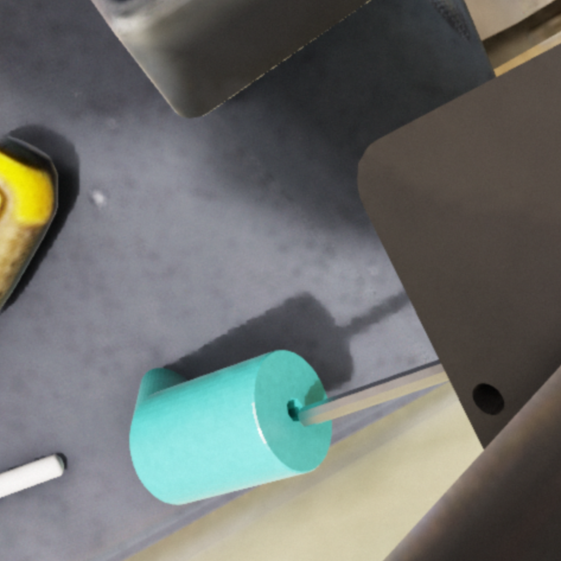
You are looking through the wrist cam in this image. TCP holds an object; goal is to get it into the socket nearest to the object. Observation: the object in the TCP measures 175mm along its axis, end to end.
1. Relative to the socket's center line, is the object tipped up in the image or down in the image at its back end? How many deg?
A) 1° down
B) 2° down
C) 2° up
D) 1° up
C
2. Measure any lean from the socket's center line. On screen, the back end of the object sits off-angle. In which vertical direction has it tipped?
Up
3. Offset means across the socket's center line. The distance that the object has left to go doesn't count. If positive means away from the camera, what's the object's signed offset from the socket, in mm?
-1.6 mm
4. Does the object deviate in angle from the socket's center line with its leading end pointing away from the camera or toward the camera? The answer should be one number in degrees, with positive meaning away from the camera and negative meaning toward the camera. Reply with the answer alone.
-2
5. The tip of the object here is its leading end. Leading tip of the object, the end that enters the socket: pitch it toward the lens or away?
Away
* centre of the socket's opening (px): (295,409)
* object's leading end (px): (302,418)
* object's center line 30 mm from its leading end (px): (405,382)
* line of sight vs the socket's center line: 54°
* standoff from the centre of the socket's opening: 2.5 mm
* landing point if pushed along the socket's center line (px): (294,420)
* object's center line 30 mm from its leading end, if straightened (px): (404,388)
